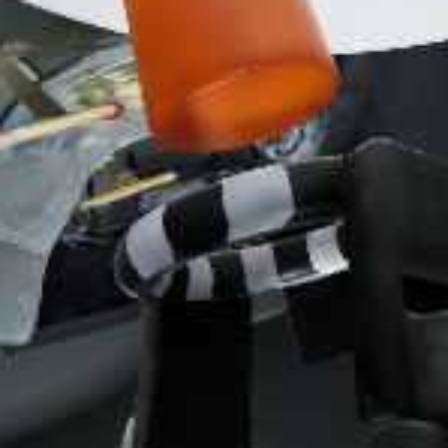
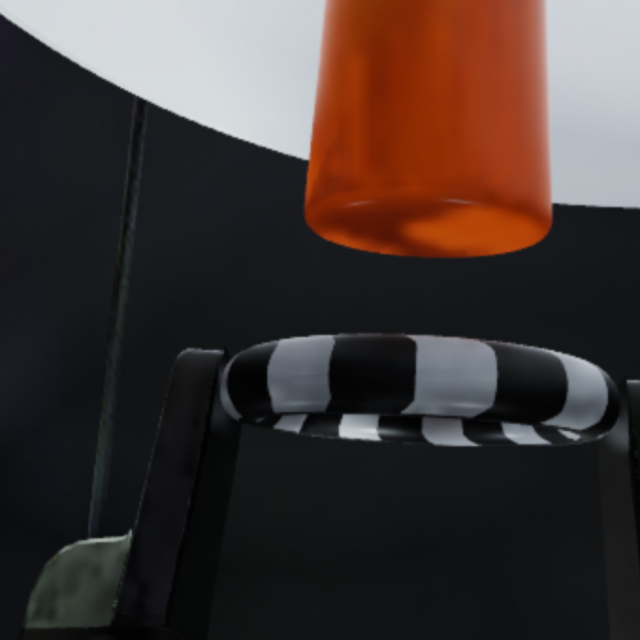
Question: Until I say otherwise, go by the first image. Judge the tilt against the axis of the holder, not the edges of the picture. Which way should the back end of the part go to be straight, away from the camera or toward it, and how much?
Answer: Away from the camera, 2 degrees.

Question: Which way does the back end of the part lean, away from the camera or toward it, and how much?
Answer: Toward the camera, 2 degrees.

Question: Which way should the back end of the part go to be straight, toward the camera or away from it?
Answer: Away from the camera, by 2°.

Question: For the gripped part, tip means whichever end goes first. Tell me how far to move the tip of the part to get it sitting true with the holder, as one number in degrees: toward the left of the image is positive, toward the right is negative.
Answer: 4°
